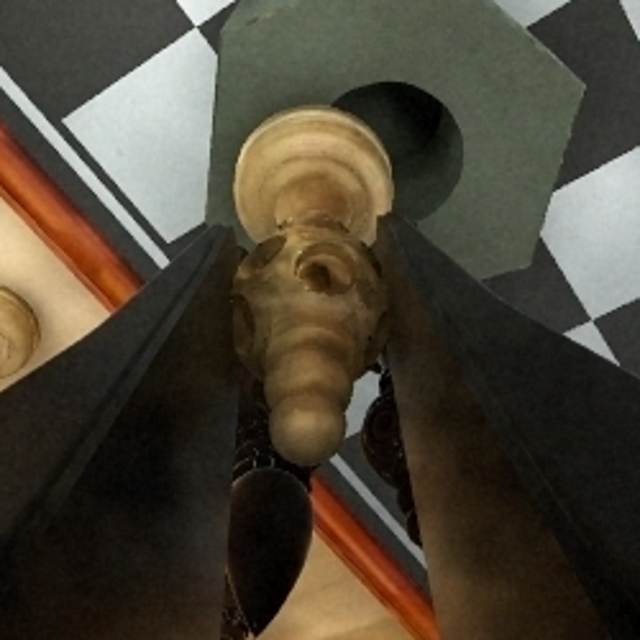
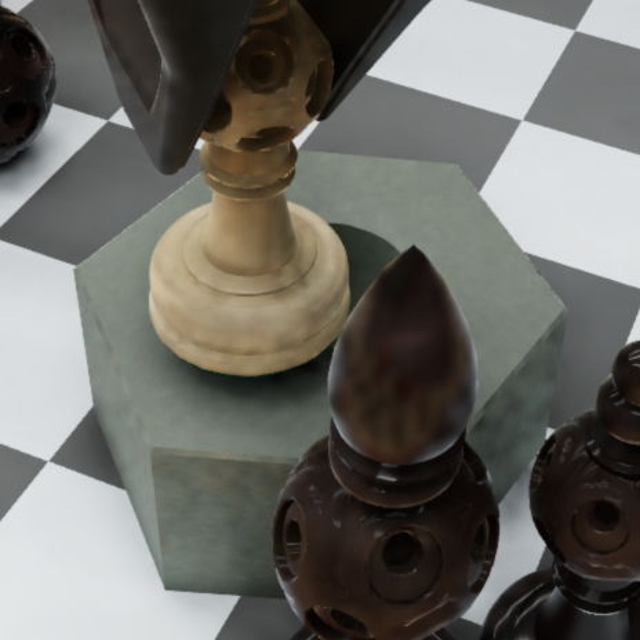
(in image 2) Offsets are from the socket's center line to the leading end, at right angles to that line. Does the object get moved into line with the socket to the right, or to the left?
right

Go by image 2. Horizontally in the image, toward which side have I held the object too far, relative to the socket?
The left.

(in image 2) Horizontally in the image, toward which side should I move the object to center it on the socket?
The right.

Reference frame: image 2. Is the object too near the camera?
Yes

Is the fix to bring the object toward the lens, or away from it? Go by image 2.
Away from the lens, 8 mm.

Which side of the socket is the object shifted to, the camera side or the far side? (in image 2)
The camera side, 8 mm.
